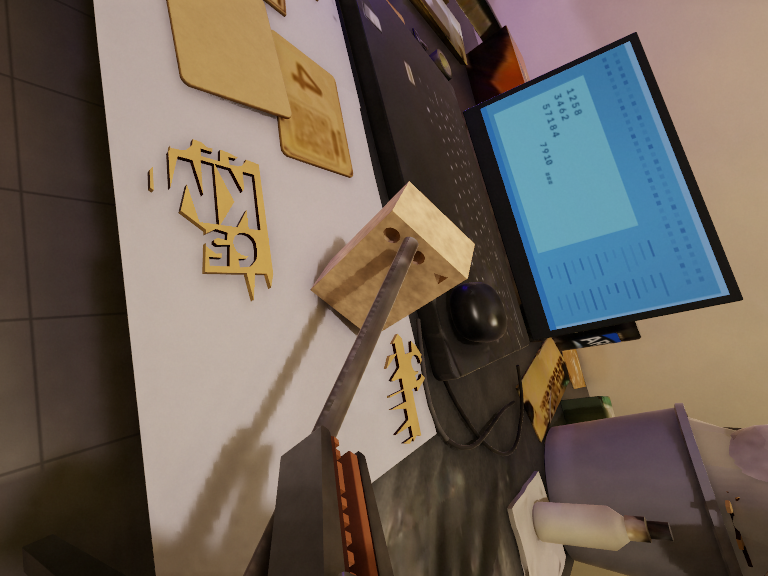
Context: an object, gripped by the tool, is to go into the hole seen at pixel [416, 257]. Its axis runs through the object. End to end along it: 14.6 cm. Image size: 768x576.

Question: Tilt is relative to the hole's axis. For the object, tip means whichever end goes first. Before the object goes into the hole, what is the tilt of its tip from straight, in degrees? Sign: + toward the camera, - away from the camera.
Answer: +8.1°
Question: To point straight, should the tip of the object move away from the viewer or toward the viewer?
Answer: away
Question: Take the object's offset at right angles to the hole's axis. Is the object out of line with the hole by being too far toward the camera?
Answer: Yes
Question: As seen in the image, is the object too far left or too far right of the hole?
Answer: Too far left
